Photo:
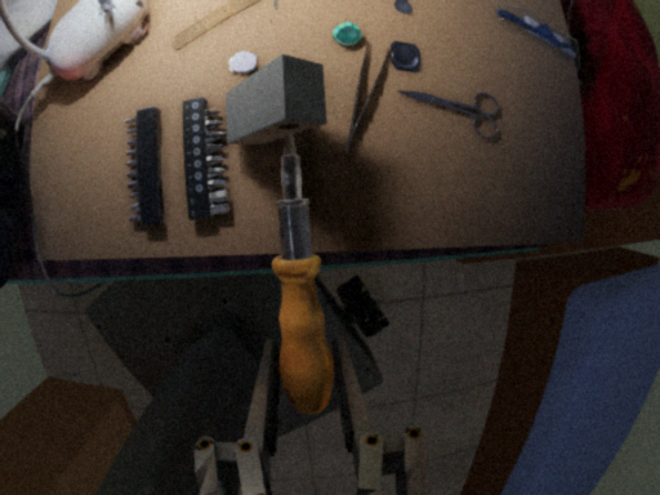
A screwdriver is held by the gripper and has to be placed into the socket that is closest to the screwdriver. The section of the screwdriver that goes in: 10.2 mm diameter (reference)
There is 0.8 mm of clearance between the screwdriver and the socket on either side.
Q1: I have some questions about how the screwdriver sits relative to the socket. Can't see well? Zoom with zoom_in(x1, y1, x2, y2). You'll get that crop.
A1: zoom_in(220, 80, 350, 210)
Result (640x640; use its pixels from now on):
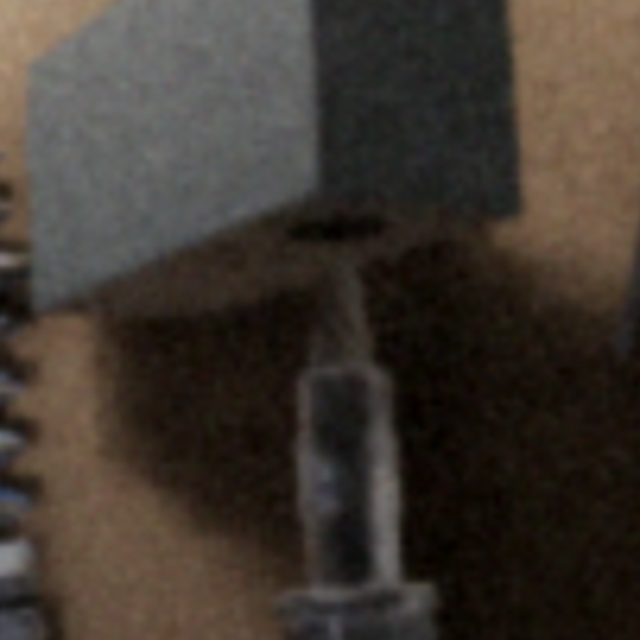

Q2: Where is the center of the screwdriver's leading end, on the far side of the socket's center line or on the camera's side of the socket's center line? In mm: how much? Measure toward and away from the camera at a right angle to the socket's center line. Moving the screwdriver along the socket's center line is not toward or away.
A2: Unclear from this view: probably between 2.0 mm to the camera's side and 12.0 mm to the far side. A closer look or another angle would help.

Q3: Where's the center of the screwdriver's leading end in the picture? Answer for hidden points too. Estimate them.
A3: [336, 249]

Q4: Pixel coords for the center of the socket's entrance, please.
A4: [335, 229]

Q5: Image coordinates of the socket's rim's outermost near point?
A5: [334, 217]

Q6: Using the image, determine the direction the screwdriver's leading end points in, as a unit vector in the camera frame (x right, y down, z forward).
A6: [-0.05, -0.98, -0.20]

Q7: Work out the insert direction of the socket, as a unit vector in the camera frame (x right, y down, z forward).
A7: [-0.07, -0.98, -0.19]

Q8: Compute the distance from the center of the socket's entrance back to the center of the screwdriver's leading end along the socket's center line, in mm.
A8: 1.8 mm

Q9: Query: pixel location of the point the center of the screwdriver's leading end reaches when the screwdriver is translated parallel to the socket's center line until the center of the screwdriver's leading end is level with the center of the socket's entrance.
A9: [335, 233]

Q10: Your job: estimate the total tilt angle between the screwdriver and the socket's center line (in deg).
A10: 1°
